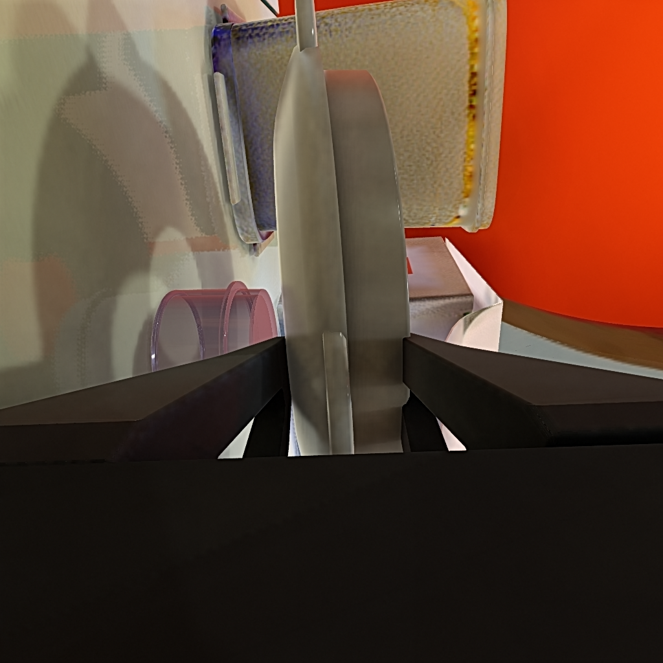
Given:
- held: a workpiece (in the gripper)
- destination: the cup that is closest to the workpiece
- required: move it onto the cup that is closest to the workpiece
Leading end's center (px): x=288, y=291
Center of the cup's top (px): x=267, y=350
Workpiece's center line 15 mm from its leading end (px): x=335, y=288
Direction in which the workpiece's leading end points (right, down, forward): [-1.00, 0.07, -0.05]
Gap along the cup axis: 7.8 mm
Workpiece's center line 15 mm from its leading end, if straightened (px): x=335, y=289
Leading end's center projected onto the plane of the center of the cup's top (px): x=265, y=293
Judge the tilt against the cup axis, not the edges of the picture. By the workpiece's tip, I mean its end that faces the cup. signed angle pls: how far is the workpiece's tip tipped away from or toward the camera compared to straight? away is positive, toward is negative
-7°
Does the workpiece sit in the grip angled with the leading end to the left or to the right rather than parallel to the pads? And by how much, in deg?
85° left
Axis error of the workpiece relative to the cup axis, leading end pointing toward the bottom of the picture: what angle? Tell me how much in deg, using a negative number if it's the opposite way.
1
